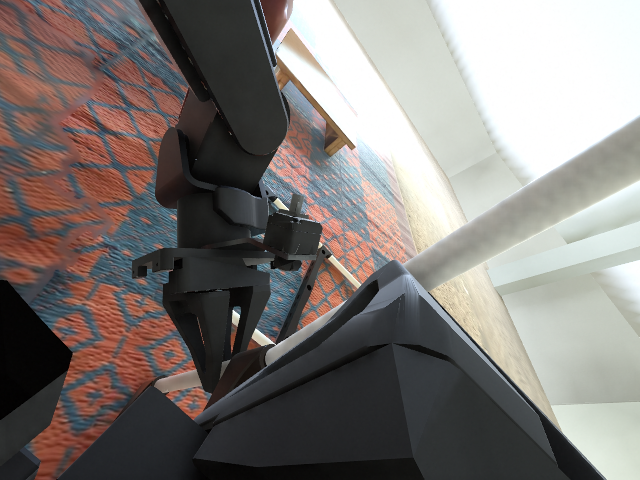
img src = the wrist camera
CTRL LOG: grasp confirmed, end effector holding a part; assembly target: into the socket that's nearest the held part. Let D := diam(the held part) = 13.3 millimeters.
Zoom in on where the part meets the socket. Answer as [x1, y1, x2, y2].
[240, 320, 340, 420]
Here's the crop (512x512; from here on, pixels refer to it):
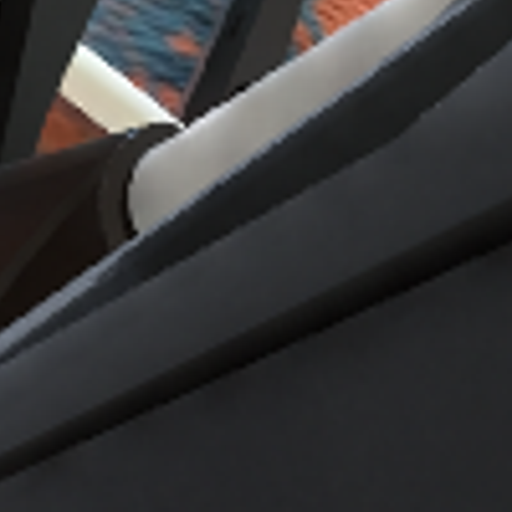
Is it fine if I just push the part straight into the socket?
Not yet. Tilt the part's tail end 8.8 degrees down in the image and 6.6 degrees farther from the camera, pivoting on its leading end. Then guide it straight in.
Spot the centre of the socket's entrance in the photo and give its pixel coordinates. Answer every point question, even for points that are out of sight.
(165, 205)
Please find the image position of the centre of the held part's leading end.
(178, 200)
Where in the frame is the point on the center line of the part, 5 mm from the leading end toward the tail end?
(199, 188)
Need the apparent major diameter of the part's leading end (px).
117 px
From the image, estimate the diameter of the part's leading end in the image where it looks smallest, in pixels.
96 px
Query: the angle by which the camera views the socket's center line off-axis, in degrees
38.1 degrees
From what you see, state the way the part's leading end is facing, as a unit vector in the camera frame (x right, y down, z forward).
[-0.61, 0.56, 0.56]
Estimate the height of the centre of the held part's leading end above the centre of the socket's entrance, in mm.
2.8 mm
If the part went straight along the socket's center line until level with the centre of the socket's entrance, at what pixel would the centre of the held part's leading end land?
(164, 204)
